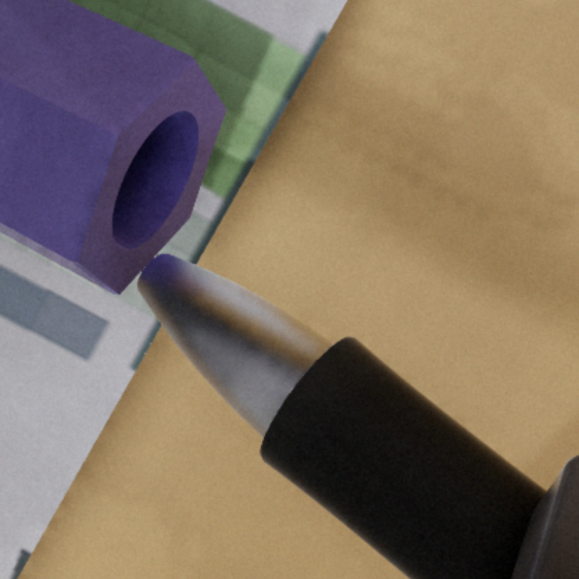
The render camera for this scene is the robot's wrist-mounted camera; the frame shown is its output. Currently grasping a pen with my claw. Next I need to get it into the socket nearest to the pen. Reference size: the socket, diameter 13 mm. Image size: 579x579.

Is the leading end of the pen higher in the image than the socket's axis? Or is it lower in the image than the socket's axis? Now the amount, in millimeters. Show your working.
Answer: Leading end at (150, 269), socket at (157, 180)
Gap along the axis ≈ 3.3 mm
Pushed straight in, it lands at (117, 252)
Its miss has a component of 81.8 px down in the image
Scale that way ≈ 11.83 px/mm
Offset = 81.8 / 11.83 = 6.9 mm
=> 6.9 mm lower
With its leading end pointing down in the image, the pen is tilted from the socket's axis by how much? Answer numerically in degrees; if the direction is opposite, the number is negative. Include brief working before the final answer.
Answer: Leading end at (150, 269)
30 mm back along its center line: (442, 506)
If it were straight, that would be at (477, 444)
The difference has a component of 70.9 px down in the image
At about 13.62 px/mm, that's 70.9 / 13.62 = 5.2 mm
Its rear end leans asin(5.2 / 30) = 10° that way, so its leading end points up in the image
=> -10
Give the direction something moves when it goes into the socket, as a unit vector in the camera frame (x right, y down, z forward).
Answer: [-0.84, -0.37, 0.38]
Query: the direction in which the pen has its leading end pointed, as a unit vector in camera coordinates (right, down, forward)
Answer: [-0.75, -0.52, 0.40]
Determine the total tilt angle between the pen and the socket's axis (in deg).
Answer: 10
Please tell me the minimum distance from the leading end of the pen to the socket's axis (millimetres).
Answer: 6.9
